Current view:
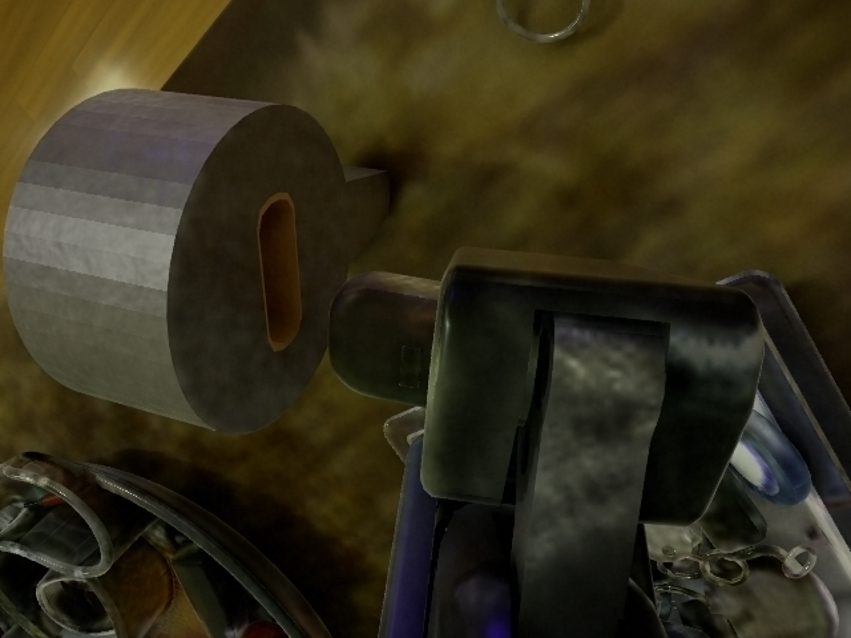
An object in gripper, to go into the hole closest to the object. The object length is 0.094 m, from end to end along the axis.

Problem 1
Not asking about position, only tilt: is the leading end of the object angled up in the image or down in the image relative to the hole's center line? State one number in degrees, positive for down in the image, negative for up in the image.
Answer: 1

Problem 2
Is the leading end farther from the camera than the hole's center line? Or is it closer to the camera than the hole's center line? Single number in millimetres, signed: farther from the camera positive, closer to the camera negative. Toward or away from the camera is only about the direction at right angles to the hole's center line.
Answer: 11.9

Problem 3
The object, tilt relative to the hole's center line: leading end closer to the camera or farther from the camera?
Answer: Closer

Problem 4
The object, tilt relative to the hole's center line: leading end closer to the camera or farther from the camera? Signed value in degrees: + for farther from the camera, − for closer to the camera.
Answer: -8

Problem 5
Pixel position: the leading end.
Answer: (330,327)

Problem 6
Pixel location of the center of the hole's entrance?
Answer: (281,275)

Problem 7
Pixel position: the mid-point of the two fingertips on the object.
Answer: (496,349)

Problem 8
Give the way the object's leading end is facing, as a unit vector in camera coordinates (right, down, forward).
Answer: [-0.97, -0.18, 0.14]

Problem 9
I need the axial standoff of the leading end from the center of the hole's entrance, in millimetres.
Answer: 10.8 mm

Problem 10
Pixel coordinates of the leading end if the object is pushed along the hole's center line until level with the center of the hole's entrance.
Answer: (294,320)
